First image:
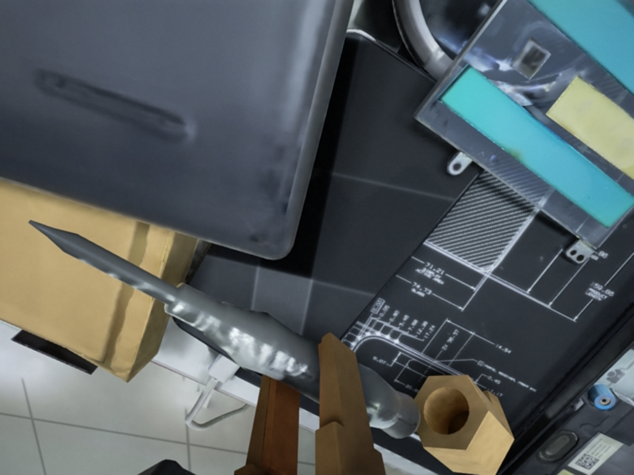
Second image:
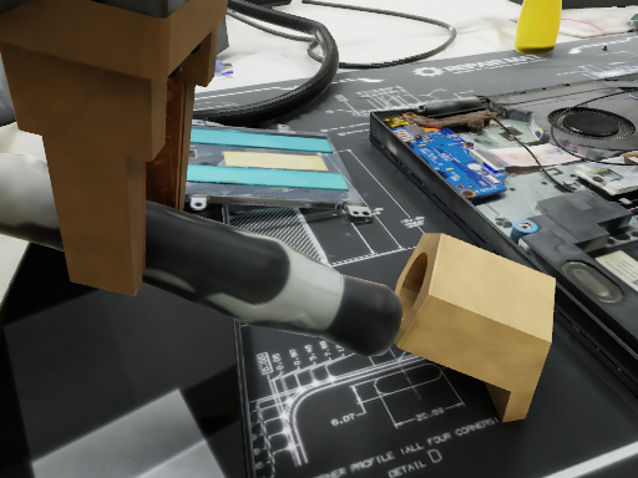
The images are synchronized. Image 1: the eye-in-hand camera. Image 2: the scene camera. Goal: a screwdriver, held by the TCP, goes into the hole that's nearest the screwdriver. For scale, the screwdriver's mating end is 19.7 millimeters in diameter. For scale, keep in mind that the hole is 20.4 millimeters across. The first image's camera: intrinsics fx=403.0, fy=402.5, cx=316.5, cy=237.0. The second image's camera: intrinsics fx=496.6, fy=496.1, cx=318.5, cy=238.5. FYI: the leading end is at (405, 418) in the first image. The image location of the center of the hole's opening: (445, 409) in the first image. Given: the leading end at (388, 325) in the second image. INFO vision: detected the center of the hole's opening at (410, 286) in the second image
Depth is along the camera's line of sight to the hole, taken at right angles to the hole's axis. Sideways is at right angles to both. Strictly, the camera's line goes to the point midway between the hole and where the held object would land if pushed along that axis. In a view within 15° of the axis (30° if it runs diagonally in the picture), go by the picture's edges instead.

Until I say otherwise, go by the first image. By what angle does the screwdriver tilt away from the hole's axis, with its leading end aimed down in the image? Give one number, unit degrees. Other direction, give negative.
-8
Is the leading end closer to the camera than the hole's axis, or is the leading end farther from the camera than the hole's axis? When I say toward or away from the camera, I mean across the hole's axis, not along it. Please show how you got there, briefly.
The first image: leading end at (405, 418), hole at (445, 409)
The second image: leading end at (388, 325), hole at (410, 286)
Let g be the gap along the axis, d the offset away from the first image's camera, and s the offset downward in the first image
s ≈ 14.5 mm
In the first image it looks 9.7 mm out along the axis: 0.5 g + 0.86 d - 0.06 s = 9.7
In the second image it looks 1.7 mm out along the axis: 0.97 g + 0.03 d - 0.24 s = 1.7
Solving: g = 5.1 mm, d = 9.4 mm
So: farther
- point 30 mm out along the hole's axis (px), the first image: (415, 379)
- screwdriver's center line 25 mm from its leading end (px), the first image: (372, 401)
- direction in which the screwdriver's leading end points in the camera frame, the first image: [0.66, 0.52, 0.54]
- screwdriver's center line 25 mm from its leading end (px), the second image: (295, 293)
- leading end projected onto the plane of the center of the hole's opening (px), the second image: (406, 332)
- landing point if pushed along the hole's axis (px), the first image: (410, 422)
